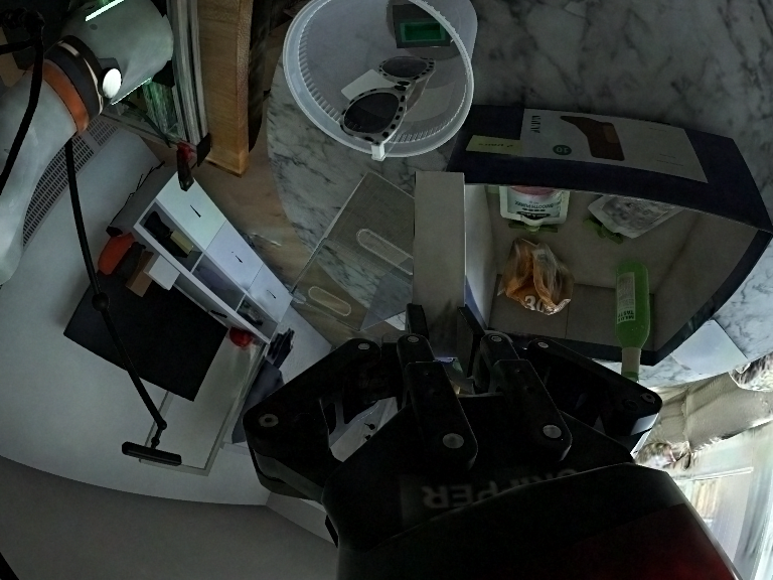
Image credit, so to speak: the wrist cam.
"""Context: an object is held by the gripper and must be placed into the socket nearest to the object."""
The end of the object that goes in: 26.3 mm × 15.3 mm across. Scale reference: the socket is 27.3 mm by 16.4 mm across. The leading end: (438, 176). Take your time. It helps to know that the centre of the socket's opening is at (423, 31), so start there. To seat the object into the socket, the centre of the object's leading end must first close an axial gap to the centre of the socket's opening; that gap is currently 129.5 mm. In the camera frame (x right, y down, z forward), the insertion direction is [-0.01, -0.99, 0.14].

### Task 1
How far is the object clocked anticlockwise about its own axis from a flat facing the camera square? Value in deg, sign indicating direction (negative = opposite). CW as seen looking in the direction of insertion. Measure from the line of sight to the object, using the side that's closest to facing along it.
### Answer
-5.0
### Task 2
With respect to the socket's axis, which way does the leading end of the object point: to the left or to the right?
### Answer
Right
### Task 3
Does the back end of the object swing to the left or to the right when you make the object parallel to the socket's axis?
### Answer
Right
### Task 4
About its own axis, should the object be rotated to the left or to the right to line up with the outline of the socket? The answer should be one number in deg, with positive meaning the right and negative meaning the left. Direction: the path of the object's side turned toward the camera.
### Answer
-3.0
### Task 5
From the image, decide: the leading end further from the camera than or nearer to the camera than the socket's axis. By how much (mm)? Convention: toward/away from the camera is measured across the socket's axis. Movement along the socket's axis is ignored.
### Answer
1 mm nearer
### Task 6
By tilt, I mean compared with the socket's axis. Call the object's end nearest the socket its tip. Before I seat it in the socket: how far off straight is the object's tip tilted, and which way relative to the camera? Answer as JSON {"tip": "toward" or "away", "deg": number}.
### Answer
{"tip": "toward", "deg": 3.3}
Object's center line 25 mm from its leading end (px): (438, 219)
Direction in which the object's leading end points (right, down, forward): [0.03, -1.00, 0.08]
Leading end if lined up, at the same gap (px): (438, 177)
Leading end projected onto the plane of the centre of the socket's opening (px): (423, 31)
